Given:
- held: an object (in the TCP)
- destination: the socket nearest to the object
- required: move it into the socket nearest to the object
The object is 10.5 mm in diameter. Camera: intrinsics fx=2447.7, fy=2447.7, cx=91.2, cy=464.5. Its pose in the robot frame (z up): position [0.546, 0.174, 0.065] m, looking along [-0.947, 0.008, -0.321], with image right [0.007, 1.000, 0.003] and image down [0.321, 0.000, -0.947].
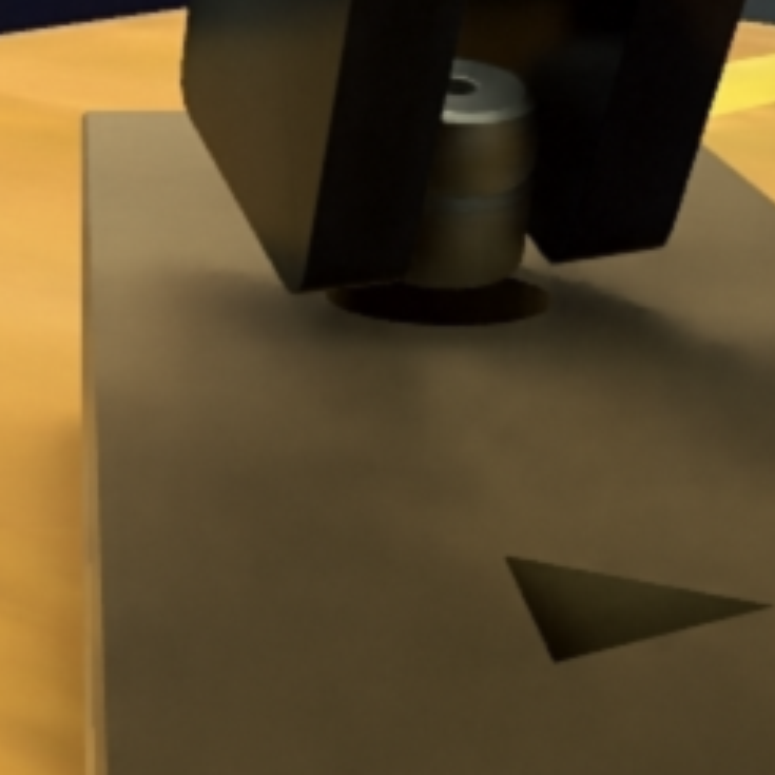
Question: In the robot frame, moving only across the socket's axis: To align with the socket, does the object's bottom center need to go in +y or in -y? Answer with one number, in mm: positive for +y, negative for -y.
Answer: 0

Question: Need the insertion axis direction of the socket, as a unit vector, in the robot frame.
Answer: [0.00, 0.00, -1.00]

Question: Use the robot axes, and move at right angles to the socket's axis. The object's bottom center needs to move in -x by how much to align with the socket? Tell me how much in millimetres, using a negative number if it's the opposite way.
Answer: 0

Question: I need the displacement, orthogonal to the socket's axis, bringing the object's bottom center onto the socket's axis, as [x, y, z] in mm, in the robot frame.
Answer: [-0.4, 0.4, 0.0]

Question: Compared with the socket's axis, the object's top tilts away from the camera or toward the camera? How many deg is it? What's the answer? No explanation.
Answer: Toward, 12°

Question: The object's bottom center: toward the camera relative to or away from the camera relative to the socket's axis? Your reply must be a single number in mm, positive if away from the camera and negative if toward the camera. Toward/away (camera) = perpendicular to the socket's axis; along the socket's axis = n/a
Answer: 0
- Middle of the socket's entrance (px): [437, 295]
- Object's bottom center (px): [435, 252]
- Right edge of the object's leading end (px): [523, 260]
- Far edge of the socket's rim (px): [439, 268]
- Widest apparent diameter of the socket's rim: 228 px
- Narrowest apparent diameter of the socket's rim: 57 px
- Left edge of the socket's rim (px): [324, 291]
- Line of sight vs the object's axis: 64°
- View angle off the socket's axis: 75°
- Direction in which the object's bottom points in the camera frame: [-0.03, 0.86, 0.52]
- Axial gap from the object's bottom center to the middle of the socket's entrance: 3 mm
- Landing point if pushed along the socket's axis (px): [433, 297]
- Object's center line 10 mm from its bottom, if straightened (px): [443, 89]
